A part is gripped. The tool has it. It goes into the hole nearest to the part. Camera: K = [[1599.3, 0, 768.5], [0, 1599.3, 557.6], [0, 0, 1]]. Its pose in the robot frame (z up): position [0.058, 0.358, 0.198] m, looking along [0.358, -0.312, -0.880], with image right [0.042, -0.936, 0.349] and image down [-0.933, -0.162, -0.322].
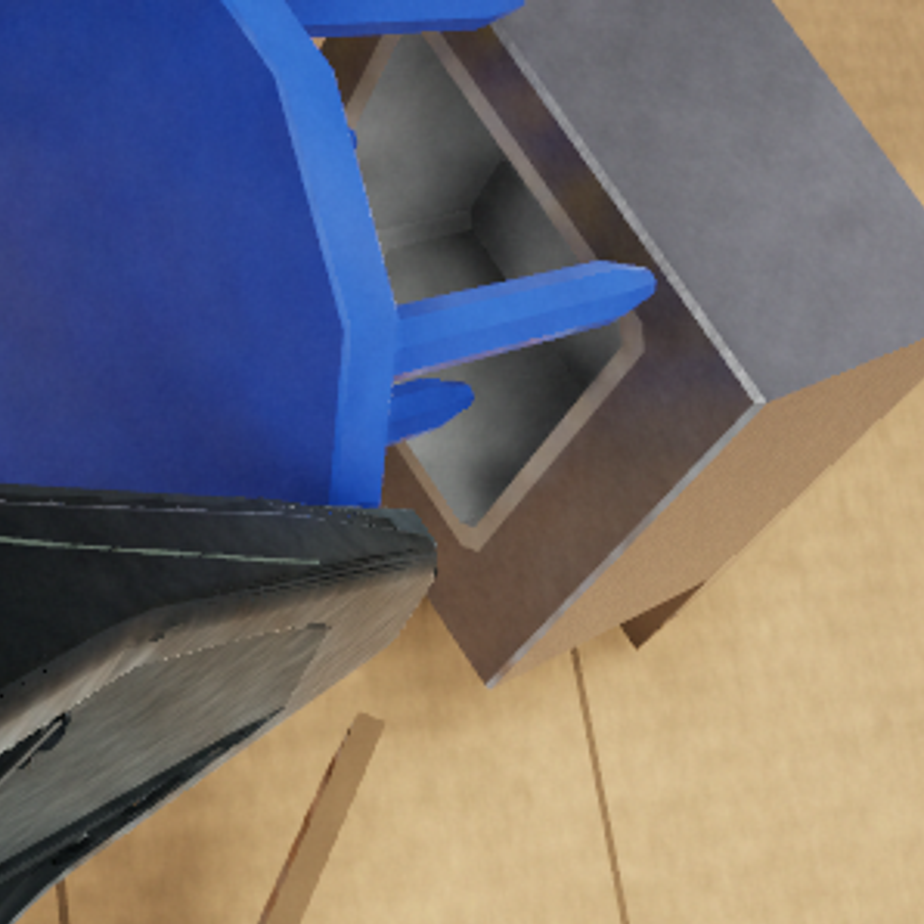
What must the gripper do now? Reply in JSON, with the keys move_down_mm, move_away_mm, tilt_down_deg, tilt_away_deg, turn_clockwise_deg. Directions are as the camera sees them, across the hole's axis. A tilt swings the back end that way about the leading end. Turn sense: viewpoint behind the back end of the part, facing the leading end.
{"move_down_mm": 6.0, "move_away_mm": 13.1, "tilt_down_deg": 2, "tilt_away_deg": 5, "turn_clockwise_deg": -14}
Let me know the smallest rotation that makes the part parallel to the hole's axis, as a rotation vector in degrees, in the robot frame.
[-4, -3, 0]
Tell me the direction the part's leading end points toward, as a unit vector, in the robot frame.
[0.57, -0.74, -0.37]
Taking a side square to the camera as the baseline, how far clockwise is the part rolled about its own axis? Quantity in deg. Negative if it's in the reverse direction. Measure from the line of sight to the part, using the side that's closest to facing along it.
-19
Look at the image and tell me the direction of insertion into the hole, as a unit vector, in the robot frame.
[0.58, -0.76, -0.29]
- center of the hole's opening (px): (441, 293)
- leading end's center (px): (490, 206)
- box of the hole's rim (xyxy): [285, 17, 630, 535]
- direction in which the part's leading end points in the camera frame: [0.58, -0.29, 0.76]
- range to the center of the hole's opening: 14.8 cm
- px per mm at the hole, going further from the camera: 6.8
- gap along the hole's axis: 0.0026 m
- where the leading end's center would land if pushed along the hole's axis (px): (514, 201)
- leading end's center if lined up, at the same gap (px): (418, 300)
